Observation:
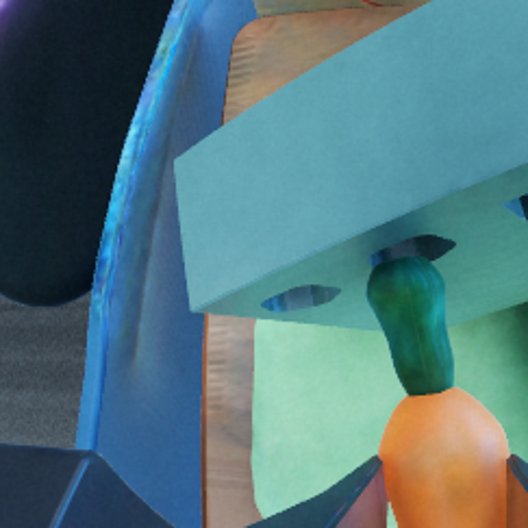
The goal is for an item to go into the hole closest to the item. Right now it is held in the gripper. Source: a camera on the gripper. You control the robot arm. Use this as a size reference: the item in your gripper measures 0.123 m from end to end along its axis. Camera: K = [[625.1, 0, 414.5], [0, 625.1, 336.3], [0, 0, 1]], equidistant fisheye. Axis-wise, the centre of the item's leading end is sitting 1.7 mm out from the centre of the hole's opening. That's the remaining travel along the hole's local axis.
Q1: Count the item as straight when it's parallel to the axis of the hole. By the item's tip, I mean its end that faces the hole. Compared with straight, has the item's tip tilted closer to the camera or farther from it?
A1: Closer to the camera.

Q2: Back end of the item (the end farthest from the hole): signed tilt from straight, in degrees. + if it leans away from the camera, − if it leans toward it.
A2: 12°

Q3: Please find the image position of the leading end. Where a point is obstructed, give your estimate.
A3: (397, 258)

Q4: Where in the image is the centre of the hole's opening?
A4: (412, 253)

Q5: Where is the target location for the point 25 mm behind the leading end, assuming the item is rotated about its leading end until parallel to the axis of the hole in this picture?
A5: (423, 369)

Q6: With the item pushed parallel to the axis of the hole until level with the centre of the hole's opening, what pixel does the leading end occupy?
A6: (395, 251)

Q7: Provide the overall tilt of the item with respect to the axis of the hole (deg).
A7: 12
